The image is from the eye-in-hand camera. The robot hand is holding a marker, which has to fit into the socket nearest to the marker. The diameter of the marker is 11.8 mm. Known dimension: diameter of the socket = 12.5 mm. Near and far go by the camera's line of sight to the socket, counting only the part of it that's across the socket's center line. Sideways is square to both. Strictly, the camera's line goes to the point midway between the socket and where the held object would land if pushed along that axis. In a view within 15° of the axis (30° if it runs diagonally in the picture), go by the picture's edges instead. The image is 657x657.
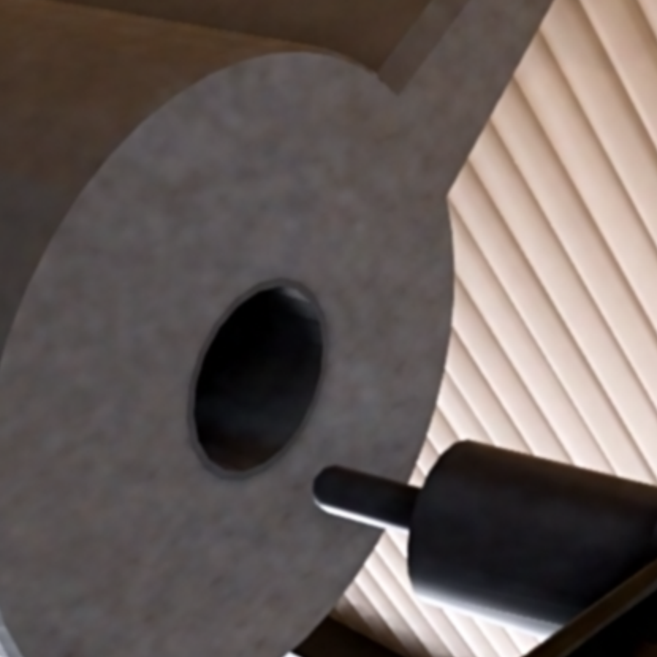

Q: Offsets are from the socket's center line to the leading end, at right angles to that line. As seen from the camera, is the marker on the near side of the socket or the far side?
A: near
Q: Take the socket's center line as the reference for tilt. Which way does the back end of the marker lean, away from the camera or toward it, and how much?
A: Away from the camera, 3 degrees.
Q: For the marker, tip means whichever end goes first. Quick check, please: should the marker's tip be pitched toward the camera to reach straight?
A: No
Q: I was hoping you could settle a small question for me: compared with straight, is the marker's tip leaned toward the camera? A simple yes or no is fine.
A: Yes
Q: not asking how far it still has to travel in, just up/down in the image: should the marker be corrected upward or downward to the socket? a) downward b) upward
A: b
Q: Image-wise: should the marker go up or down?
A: Up
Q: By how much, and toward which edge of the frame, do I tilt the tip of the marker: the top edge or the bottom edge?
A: 4° toward the top edge
